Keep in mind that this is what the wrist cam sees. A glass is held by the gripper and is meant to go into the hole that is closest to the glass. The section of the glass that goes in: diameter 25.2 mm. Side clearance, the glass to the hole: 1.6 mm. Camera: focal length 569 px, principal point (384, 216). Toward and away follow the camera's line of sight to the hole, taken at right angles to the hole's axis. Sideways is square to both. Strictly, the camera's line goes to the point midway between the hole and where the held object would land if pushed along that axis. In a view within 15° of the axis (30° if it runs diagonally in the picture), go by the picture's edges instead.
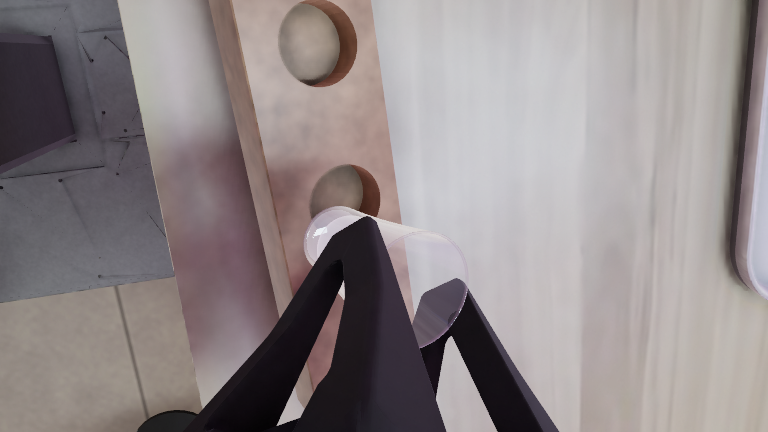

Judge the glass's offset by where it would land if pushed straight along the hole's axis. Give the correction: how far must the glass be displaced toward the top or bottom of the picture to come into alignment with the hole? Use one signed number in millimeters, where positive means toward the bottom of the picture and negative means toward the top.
-13 mm
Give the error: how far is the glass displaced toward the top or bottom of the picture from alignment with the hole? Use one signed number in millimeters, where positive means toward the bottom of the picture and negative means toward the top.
+13 mm
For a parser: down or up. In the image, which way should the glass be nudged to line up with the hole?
up
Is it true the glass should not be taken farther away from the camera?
No
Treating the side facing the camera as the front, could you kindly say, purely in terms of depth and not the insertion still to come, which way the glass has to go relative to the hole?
Toward the back
